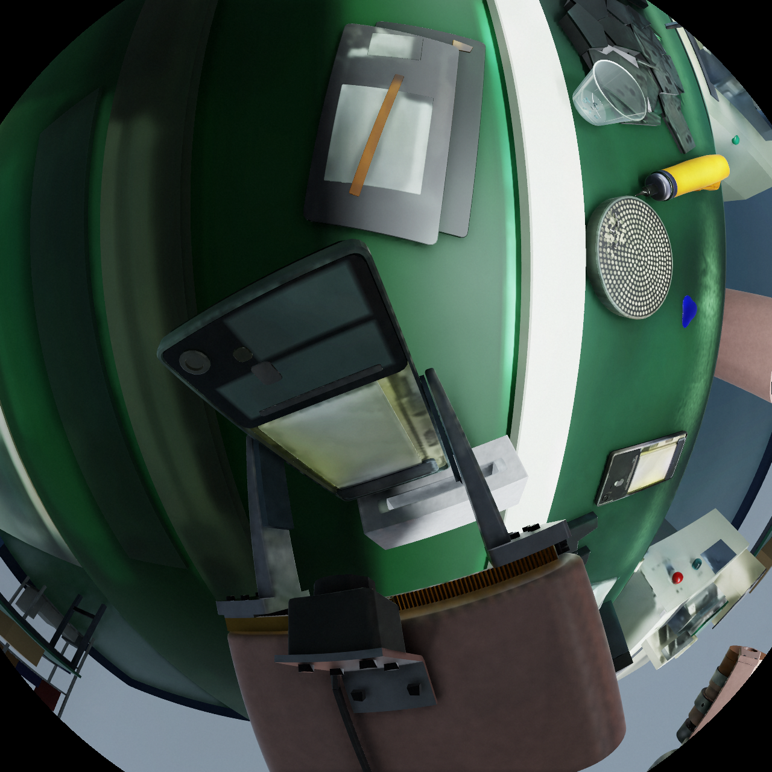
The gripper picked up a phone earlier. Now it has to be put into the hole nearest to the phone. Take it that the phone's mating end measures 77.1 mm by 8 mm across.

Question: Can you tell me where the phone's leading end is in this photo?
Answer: [396, 481]
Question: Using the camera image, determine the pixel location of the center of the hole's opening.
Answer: [442, 486]
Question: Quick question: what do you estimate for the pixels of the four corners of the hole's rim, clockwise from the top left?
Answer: [385, 498], [494, 461], [499, 471], [388, 510]
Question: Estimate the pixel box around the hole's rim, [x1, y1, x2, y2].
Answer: [385, 461, 499, 510]
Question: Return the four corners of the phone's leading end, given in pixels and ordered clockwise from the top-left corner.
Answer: [345, 491], [446, 458], [449, 468], [347, 502]
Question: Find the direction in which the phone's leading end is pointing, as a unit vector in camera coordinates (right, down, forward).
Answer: [0.30, 0.56, 0.78]
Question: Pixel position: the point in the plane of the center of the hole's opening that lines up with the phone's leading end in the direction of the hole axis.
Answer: [397, 483]
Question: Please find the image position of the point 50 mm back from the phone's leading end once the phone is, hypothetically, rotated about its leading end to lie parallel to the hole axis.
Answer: [376, 446]
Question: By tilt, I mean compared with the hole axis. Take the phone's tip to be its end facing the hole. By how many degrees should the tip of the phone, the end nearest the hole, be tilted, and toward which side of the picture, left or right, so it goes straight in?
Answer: 5° to the left
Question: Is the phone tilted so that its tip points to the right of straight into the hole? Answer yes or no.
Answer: yes
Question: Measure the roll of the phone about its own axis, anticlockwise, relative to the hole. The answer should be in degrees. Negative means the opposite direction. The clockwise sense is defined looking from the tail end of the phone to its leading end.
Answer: -1
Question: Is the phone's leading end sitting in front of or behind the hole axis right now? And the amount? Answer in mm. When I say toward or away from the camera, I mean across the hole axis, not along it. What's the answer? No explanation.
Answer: Behind, 14.9 mm
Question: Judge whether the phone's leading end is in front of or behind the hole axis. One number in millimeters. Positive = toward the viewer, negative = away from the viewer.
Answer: -14.9
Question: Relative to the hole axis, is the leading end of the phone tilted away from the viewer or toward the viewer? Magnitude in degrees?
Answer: Away, 3°
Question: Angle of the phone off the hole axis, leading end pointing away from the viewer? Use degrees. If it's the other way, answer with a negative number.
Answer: 3
